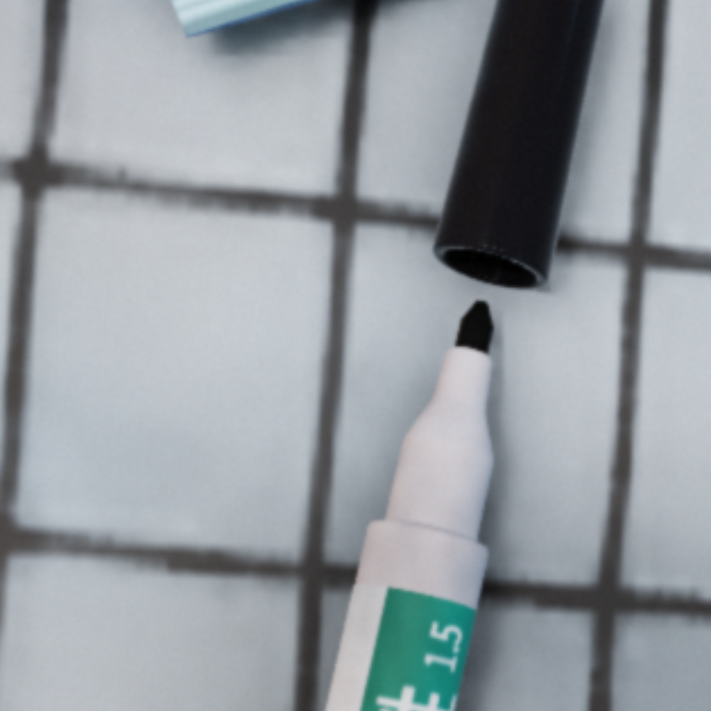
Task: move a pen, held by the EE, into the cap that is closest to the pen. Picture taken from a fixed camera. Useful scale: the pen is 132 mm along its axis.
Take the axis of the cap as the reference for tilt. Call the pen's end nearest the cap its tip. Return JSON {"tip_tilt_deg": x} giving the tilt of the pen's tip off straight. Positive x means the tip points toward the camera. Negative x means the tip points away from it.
{"tip_tilt_deg": -4}

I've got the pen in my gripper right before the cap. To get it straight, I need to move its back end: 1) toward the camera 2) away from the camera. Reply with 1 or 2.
2

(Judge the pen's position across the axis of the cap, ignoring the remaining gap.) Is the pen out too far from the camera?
Yes

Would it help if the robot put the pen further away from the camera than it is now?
No
